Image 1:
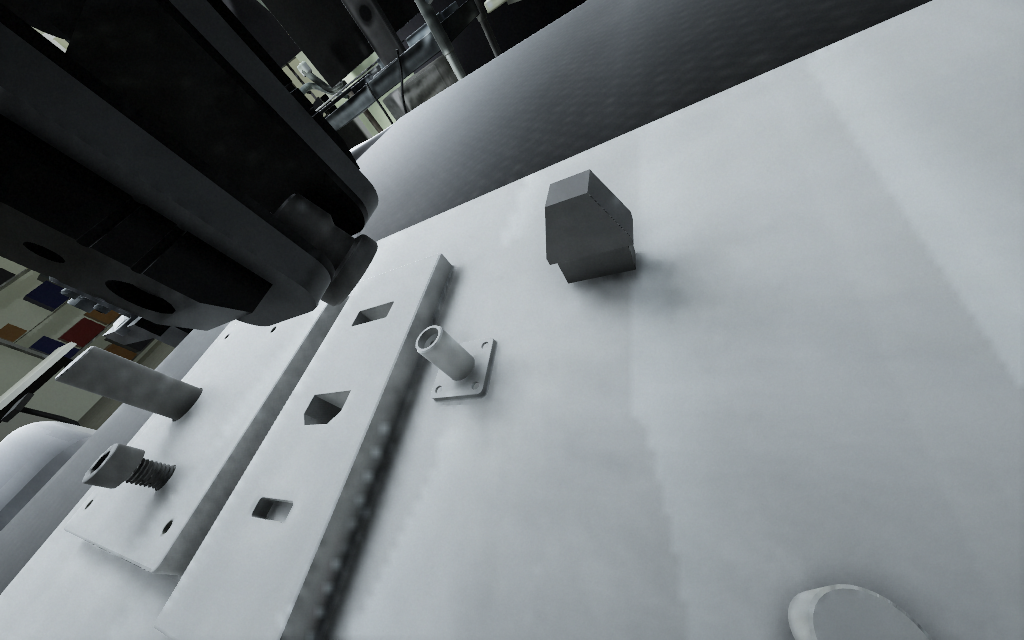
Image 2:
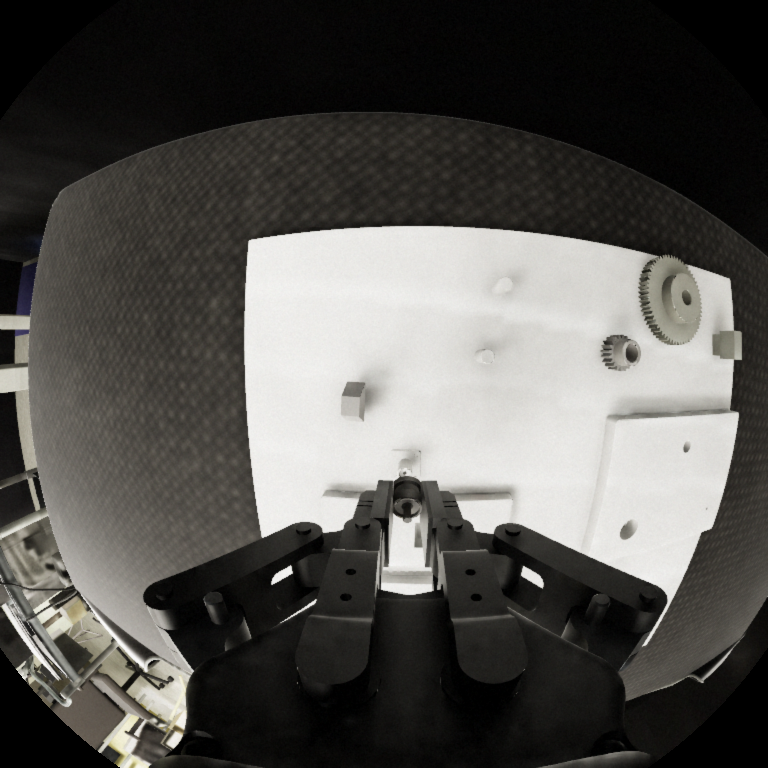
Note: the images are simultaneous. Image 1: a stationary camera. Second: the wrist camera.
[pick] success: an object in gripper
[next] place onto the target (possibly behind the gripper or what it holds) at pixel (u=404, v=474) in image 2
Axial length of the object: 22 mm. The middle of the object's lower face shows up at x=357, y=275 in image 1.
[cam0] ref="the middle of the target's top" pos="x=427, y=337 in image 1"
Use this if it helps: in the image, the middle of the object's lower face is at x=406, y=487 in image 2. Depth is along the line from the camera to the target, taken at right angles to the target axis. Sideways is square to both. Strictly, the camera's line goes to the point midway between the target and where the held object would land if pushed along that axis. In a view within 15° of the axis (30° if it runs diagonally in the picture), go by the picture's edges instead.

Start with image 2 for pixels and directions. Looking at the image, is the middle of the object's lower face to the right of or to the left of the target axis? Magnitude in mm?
1.6 mm right
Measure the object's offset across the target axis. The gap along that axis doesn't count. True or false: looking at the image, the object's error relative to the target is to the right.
True
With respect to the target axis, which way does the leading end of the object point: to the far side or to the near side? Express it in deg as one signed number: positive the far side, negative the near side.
-16
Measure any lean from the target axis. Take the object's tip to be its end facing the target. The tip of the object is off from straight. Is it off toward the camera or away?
toward
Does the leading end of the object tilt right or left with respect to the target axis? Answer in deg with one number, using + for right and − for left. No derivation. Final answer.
-3
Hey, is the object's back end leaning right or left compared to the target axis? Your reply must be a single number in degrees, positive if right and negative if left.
3
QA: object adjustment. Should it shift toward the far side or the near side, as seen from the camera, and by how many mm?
Far side, 2.9 mm
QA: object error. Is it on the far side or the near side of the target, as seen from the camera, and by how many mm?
Near side, 2.9 mm
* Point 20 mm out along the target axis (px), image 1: x=365, y=284
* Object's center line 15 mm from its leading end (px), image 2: x=407, y=509
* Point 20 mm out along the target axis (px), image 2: x=403, y=489
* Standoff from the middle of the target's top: 23.7 mm
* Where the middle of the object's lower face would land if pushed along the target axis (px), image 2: x=407, y=469
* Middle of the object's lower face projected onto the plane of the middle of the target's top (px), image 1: x=434, y=341
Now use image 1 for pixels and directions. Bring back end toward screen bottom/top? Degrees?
Toward screen top, 11°
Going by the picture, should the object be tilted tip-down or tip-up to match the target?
tip-down
